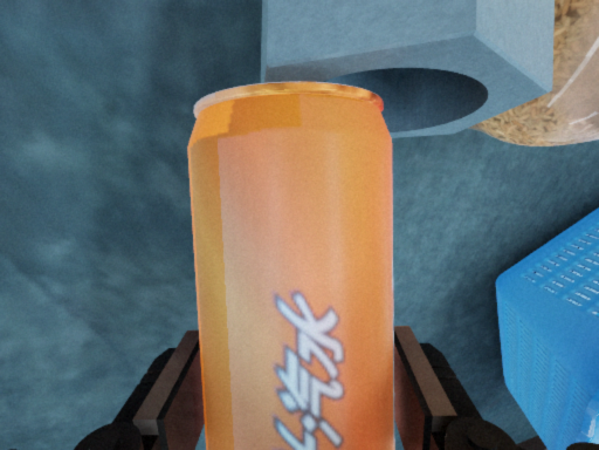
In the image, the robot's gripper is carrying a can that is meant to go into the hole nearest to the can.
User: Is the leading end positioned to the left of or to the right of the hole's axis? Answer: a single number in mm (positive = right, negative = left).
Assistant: -27
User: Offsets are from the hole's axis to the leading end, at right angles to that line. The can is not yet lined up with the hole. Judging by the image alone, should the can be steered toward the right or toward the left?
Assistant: Toward the right
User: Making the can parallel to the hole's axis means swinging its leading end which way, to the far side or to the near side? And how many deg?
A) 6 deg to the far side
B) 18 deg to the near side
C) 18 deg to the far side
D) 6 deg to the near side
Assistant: A
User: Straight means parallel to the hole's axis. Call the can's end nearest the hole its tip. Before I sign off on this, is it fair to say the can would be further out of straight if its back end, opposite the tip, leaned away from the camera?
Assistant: Yes
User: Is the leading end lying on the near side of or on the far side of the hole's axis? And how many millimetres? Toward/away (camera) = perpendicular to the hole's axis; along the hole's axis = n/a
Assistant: 13 mm to the near side
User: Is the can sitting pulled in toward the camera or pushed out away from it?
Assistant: Pulled in toward the camera, 13 mm.
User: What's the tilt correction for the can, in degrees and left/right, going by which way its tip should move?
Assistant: 3° right
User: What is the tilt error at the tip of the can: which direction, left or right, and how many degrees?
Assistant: Left, 3°
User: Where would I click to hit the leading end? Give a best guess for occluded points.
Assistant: (289, 110)
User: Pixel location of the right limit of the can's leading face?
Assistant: (382, 104)
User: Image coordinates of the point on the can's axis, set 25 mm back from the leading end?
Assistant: (292, 202)
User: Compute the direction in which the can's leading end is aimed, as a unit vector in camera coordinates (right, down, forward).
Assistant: [-0.03, -1.00, -0.09]
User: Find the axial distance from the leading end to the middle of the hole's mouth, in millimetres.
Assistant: 4
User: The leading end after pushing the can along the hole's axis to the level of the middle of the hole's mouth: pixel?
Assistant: (289, 93)
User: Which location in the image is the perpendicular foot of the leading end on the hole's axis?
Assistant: (384, 123)
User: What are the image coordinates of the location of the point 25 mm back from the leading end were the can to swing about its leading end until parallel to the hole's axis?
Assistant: (287, 202)
